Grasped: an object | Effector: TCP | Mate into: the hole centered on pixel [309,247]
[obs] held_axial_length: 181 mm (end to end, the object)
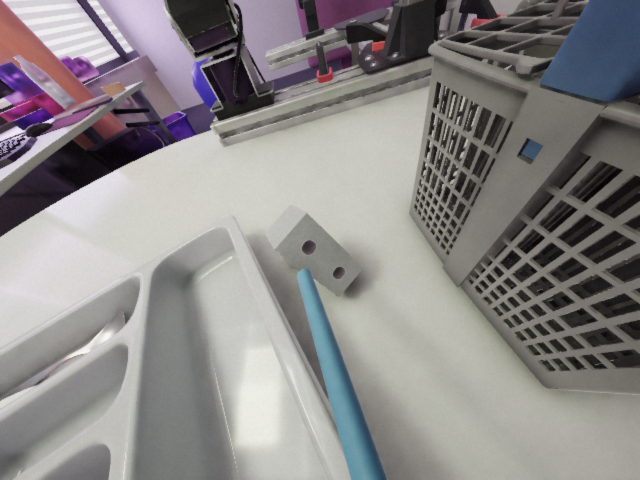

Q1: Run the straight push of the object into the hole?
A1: No. Tilt the object's tail end 9° to the right and 5° toward the top of the picture, pivoting on its leading end. Move the object 8.8 mm to the right and 8.6 mm toward the top of the picture. Then slide it straight in.
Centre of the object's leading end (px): (303, 274)
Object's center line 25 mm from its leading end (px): (314, 306)
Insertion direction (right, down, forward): [-0.40, -0.29, 0.87]
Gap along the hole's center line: 15.0 mm
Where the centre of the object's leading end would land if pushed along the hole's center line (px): (295, 263)
